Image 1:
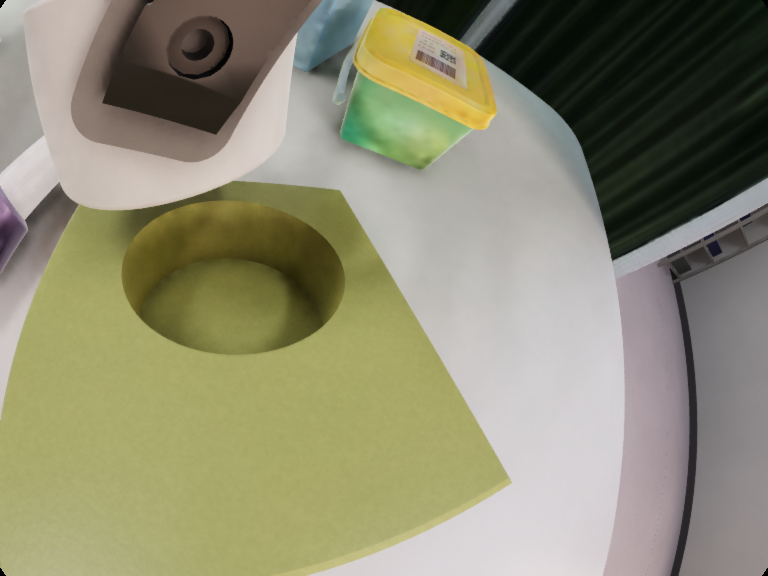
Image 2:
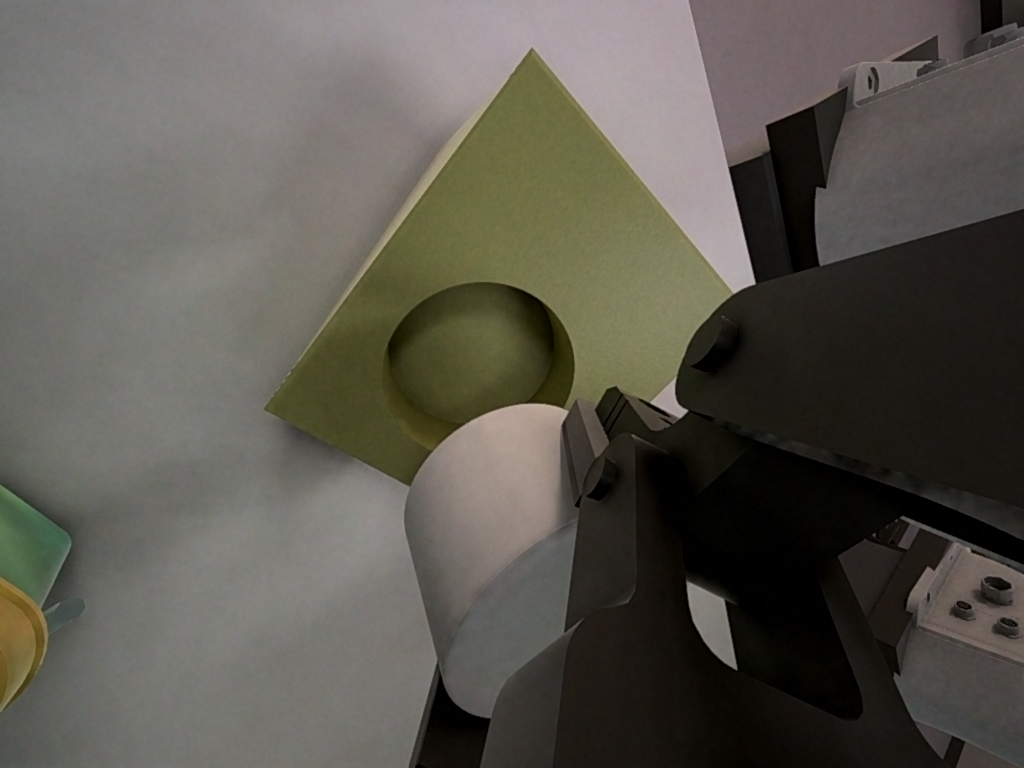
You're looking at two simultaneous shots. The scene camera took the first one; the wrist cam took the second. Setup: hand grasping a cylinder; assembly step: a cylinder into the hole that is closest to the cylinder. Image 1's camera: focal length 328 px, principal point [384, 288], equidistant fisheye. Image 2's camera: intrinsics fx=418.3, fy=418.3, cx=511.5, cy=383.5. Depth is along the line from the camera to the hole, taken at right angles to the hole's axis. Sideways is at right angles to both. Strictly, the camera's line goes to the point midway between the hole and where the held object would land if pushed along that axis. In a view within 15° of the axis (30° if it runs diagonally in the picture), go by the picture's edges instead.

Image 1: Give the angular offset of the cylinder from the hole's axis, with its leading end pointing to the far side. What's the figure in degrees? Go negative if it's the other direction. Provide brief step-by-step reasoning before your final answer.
Leading end at [170, 138]
10 mm back along its center line: [166, 97]
If it were straight, that would be at [175, 95]
The difference has a component of 1.4 px to the near side
At about 1.17 px/mm, that's 1.4 / 1.17 = 1.2 mm
Its tail end leans asin(1.2 / 10) = 7° that way, so its leading end points to the far side
So: 7

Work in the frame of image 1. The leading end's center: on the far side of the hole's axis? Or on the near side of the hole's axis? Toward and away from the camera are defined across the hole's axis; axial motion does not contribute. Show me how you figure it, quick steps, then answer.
Image 1: leading end at [170, 138], hole at [234, 258]
Image 2: leading end at [509, 494], hole at [482, 379]
Let g be the gap along the axis, d the offset away from image 1's camera, and s the offset to the right in image 1
s ≈ -17.3 mm
In image 1 it looks 25.8 mm out along the axis: 0.78 g + 0.62 d + 0.09 s = 25.8
In image 2 it looks -1.8 mm across the axis (right is positive): -0.8 d - 0.59 s = -1.8
Solving: g = 23.1 mm, d = 15.0 mm
So: far side

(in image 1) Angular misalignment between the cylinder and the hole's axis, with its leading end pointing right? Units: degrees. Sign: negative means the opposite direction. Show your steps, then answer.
Leading end at [170, 138]
10 mm back along its center line: [166, 97]
If it were straight, that would be at [175, 95]
The difference has a component of 7.8 px left
At about 4.36 px/mm, that's 7.8 / 4.36 = 1.8 mm
Its tail end leans asin(1.8 / 10) = 10° that way, so its leading end points right
So: 10
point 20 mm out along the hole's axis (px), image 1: [244, 180]
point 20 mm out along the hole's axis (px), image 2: [492, 413]
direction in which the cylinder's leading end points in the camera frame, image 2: [-0.39, -0.42, 0.82]
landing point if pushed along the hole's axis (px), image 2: [495, 445]
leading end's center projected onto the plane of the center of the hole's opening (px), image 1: [168, 222]
